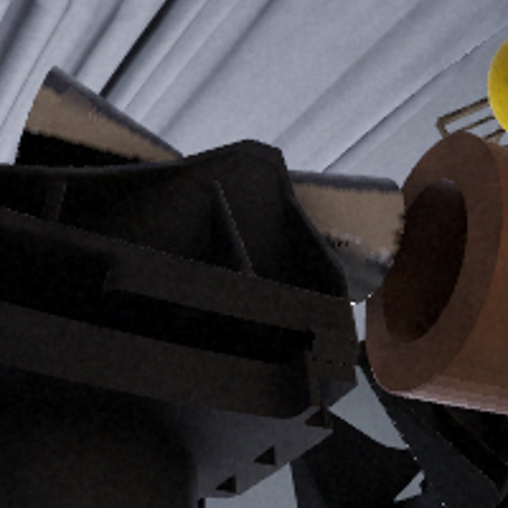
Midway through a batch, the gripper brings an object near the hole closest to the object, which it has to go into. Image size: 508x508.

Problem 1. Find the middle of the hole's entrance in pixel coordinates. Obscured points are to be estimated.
[420, 260]

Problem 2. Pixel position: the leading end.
[366, 240]

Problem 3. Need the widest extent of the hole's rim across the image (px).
170

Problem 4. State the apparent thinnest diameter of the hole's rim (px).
72

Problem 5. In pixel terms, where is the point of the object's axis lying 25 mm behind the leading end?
[301, 218]

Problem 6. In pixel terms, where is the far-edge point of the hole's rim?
[390, 251]

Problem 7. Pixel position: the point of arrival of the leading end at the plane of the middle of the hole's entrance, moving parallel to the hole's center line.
[387, 247]

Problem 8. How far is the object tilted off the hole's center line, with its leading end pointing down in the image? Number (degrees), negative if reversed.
+2

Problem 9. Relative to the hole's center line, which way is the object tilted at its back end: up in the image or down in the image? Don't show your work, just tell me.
up

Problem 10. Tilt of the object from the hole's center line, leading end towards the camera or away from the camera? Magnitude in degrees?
9 degrees away

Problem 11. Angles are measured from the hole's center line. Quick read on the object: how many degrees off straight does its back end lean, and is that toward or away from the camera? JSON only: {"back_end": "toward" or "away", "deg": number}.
{"back_end": "toward", "deg": 9}

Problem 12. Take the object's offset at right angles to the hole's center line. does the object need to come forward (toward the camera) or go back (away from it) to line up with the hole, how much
forward, 29.2 mm

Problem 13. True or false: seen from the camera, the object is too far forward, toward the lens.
False

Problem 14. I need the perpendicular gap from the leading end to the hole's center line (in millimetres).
29.2
